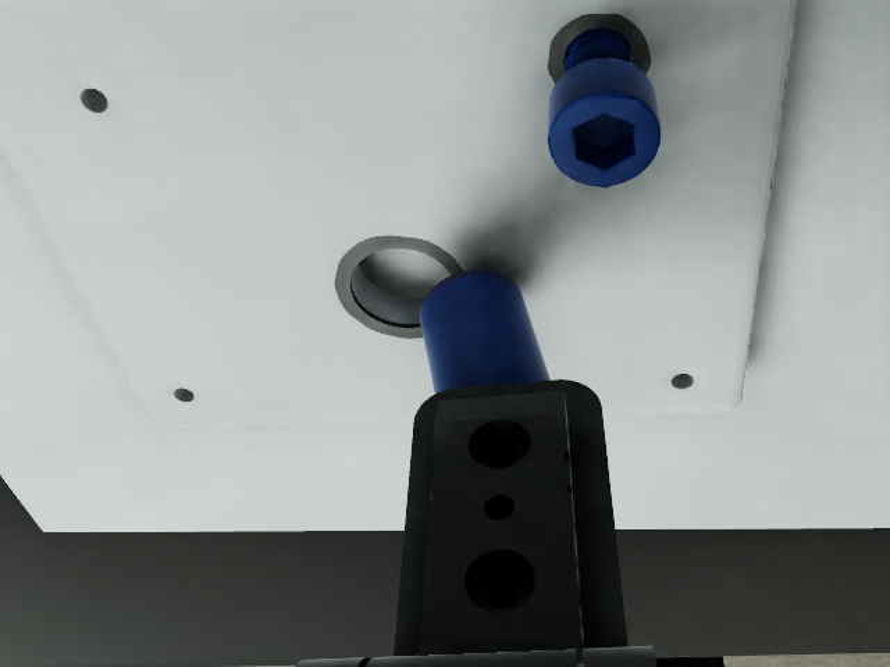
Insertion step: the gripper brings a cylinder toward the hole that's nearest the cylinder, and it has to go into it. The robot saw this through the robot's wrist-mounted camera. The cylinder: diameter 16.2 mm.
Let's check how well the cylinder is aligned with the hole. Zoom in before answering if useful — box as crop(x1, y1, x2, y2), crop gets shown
crop(240, 60, 690, 510)
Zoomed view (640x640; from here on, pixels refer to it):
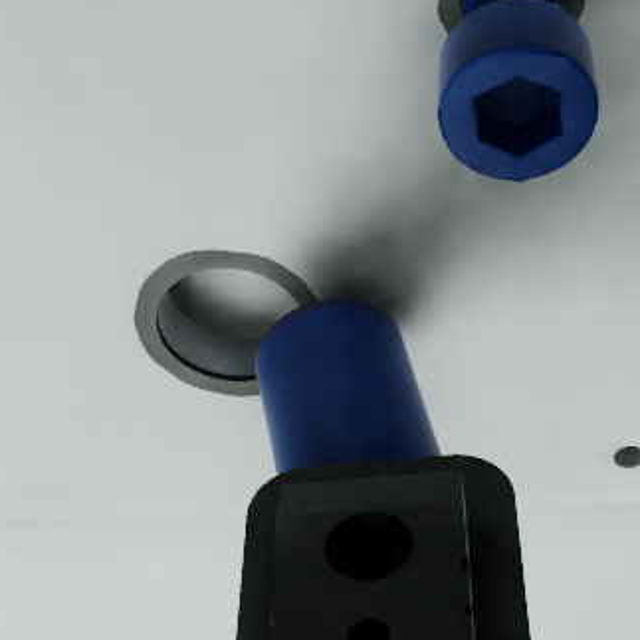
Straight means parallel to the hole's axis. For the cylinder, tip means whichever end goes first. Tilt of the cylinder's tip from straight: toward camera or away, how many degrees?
Away, 4°
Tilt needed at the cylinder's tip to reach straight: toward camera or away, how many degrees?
Toward, 4°
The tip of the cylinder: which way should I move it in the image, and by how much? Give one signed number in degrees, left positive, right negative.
-13°
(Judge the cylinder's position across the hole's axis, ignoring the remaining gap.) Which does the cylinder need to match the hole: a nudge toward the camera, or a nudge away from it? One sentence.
It needs a nudge away from the camera.
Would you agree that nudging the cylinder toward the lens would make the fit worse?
Yes
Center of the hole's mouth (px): (231, 327)
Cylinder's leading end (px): (328, 354)
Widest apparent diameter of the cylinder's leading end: 150 px
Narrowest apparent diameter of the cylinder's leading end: 111 px
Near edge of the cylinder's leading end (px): (337, 295)
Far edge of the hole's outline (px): (226, 380)
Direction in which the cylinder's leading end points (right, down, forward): [-0.15, -0.66, 0.73]
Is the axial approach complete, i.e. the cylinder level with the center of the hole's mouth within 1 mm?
No
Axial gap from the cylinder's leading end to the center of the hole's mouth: 6 mm
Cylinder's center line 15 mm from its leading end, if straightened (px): (319, 456)
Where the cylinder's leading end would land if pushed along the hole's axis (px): (331, 319)
